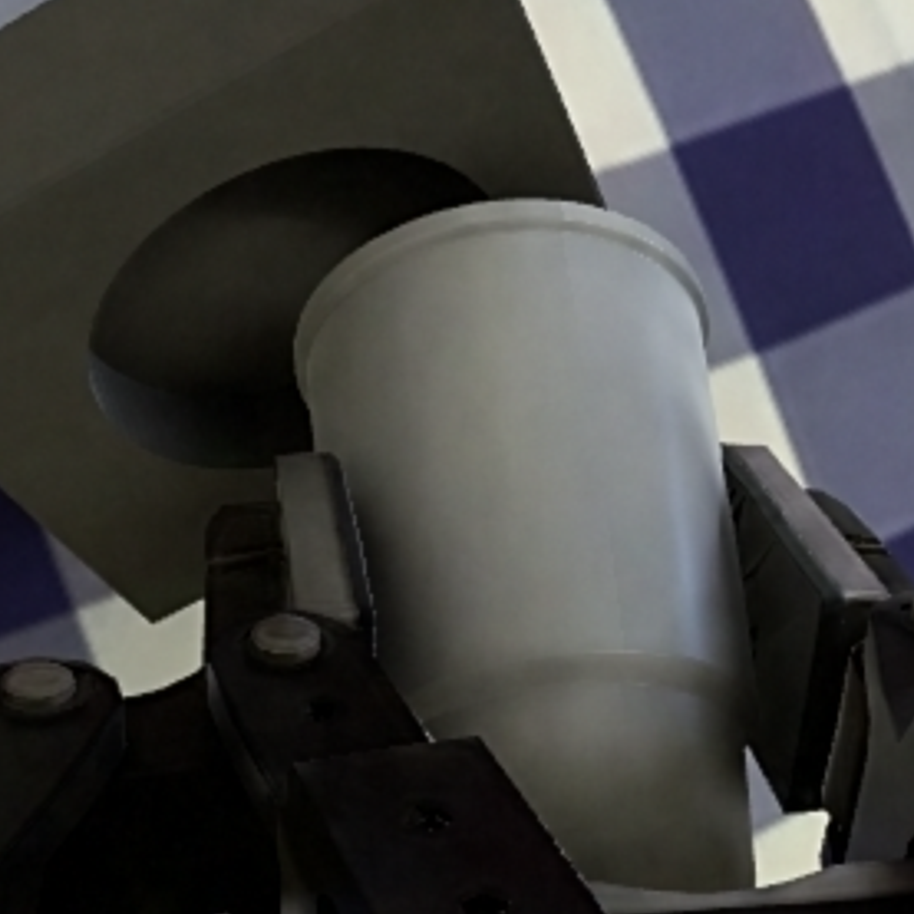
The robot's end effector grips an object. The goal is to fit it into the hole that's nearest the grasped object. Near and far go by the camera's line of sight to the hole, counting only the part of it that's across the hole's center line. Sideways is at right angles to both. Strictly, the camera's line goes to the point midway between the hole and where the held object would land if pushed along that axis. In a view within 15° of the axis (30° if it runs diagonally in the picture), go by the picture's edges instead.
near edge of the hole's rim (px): (223, 182)
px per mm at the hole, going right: 9.2
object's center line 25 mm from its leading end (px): (529, 537)
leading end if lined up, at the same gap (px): (330, 380)
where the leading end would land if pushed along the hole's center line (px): (471, 284)
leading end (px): (501, 340)
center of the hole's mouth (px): (304, 322)
